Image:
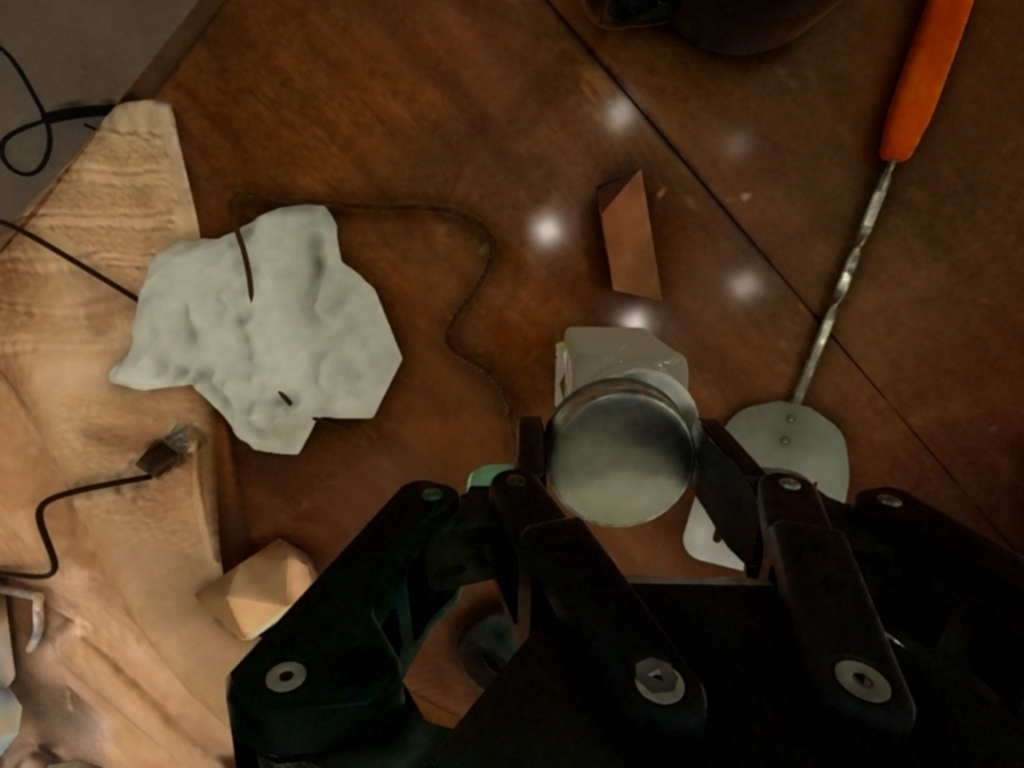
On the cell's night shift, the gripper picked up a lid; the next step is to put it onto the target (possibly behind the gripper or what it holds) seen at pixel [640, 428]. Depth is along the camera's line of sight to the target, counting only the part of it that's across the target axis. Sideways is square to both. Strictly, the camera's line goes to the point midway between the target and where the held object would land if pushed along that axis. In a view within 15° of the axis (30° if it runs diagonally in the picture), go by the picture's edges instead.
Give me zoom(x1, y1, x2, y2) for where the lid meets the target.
zoom(480, 280, 770, 570)
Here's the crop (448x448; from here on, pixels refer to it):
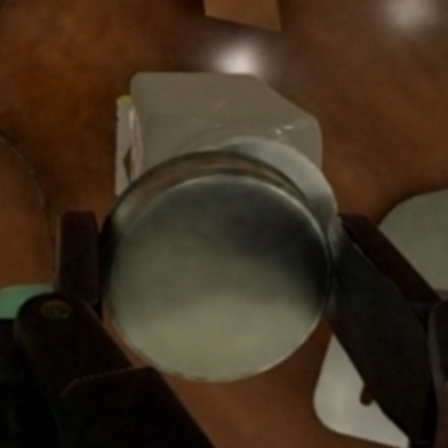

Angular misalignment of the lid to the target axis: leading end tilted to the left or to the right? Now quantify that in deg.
0°

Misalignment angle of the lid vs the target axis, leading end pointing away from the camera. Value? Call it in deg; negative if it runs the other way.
-3

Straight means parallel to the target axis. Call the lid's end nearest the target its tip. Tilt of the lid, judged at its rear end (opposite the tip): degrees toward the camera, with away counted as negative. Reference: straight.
-3°

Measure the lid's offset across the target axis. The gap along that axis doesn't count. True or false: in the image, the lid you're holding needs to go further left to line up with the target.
False

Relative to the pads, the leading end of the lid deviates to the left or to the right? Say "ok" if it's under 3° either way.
ok
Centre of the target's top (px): x=247, y=229
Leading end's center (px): x=207, y=258
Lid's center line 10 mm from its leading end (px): x=217, y=278
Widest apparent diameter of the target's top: 184 px
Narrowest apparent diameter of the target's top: 168 px
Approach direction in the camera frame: [0.04, -0.23, 0.97]
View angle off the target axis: 21°
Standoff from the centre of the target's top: 15.2 mm
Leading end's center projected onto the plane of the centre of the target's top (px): x=197, y=233
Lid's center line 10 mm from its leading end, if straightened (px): x=215, y=276
